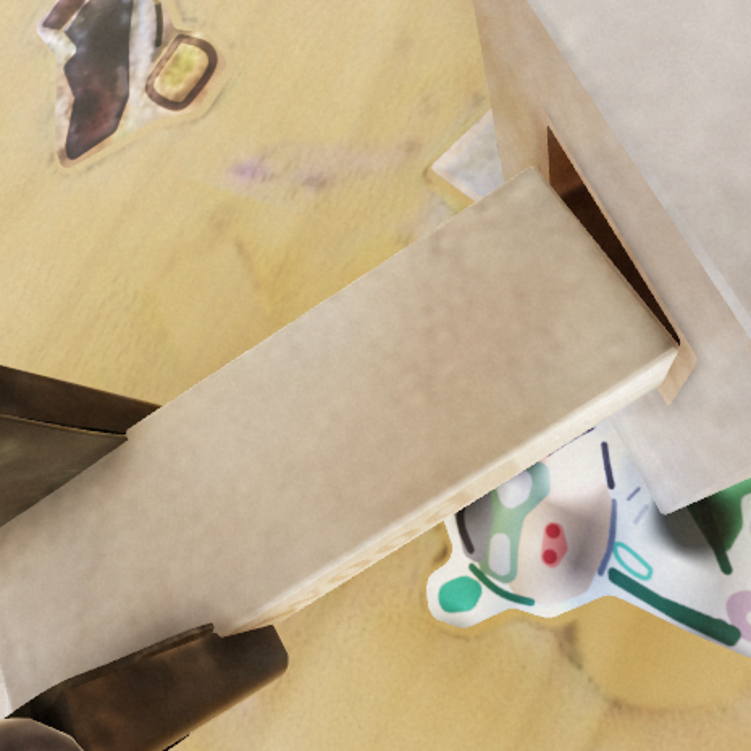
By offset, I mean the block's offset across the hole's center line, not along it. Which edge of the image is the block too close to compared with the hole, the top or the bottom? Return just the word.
bottom
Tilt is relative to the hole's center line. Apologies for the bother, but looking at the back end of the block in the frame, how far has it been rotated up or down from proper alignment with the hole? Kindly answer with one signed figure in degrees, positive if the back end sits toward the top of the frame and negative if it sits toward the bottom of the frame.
-7°
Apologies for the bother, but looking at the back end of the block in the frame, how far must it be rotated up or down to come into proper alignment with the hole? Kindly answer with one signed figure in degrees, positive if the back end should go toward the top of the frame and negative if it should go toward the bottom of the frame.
+7°
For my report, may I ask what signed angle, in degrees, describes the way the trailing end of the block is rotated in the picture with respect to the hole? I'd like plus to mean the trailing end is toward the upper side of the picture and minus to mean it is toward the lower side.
-7°
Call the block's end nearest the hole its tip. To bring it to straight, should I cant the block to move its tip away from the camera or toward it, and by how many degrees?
Tip toward the camera, 2°
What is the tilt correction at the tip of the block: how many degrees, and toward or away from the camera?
2° toward the camera
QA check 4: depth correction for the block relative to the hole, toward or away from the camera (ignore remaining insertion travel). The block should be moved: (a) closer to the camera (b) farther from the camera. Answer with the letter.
b
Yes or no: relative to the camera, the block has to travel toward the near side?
No
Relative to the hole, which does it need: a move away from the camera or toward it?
away
